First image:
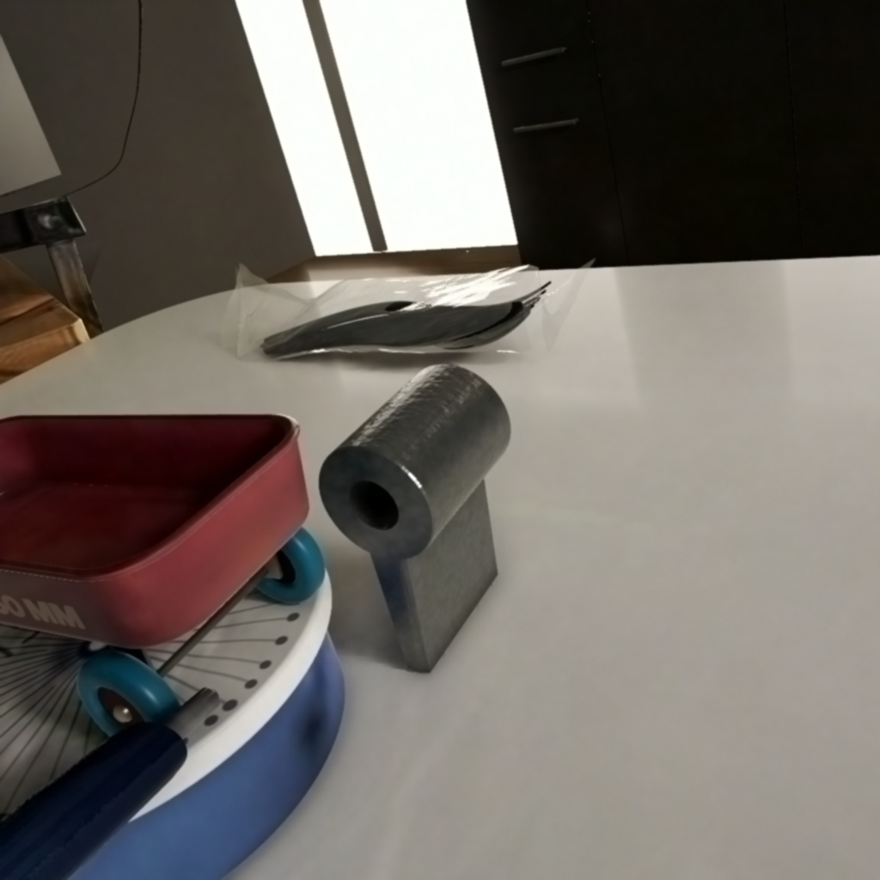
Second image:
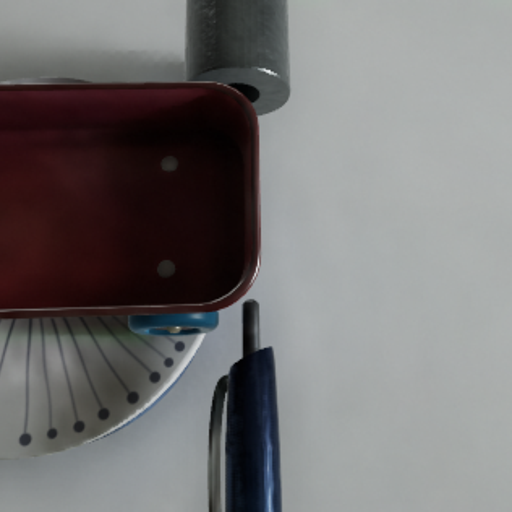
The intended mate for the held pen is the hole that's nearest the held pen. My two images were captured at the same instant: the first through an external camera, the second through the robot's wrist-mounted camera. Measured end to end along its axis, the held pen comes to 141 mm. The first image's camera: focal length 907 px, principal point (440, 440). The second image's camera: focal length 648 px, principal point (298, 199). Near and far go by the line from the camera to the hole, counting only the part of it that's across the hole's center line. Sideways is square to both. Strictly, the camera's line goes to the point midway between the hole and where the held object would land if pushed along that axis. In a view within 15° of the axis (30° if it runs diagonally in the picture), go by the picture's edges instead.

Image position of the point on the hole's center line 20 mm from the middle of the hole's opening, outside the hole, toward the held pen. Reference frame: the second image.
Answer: (237, 165)

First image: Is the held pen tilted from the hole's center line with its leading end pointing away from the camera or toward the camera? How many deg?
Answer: 5° away

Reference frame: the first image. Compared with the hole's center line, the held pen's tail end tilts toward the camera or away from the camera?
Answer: toward

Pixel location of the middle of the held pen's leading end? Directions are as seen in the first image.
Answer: (214, 694)

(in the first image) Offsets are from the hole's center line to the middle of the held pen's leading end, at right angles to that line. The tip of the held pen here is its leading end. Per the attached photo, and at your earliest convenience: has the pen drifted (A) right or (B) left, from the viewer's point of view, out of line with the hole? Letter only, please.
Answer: A

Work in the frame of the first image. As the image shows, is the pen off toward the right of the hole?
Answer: Yes

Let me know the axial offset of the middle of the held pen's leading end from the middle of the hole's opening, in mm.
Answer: 54

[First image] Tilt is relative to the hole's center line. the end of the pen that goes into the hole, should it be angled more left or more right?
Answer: left

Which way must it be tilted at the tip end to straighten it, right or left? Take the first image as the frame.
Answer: left

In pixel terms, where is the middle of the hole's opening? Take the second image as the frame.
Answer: (237, 94)

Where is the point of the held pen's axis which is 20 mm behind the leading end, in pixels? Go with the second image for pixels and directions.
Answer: (251, 386)

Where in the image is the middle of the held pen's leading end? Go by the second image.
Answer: (250, 300)

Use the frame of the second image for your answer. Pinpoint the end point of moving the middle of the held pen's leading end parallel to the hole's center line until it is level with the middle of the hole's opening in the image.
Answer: (248, 95)

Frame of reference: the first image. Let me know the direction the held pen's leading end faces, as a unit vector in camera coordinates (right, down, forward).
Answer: [0.49, -0.38, 0.79]

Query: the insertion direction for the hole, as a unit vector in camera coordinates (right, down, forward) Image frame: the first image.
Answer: [0.47, -0.50, 0.73]

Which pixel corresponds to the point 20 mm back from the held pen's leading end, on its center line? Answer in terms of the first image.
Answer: (119, 776)

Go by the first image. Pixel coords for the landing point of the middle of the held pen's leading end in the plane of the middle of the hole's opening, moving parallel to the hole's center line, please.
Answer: (385, 508)

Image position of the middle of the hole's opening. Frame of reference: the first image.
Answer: (374, 505)

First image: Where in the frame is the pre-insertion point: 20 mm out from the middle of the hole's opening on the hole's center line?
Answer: (319, 563)
